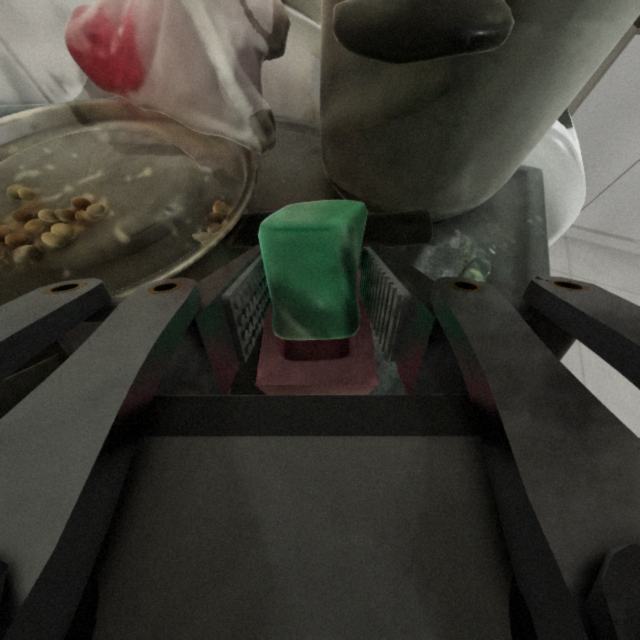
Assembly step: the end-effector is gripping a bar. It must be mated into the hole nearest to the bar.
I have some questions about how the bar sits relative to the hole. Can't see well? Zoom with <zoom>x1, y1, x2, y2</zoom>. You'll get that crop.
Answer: <zoom>170, 200, 420, 450</zoom>
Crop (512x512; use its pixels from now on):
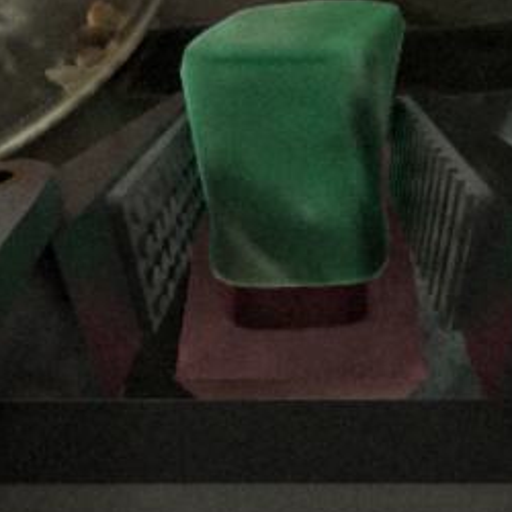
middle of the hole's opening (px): (301, 242)
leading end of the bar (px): (302, 220)
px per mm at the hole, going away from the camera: 3.1
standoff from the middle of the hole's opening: 18.6 mm
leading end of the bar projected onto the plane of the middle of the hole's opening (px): (303, 255)
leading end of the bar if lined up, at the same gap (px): (300, 206)
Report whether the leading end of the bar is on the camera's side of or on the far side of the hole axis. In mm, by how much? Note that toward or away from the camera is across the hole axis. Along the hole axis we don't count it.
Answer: camera's side, 4.2 mm
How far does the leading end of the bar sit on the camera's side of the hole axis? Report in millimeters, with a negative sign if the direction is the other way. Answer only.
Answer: 4.2
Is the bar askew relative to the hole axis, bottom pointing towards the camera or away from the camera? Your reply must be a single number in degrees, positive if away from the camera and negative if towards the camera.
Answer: -23
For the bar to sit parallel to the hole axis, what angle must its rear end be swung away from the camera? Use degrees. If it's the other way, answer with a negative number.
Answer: -23
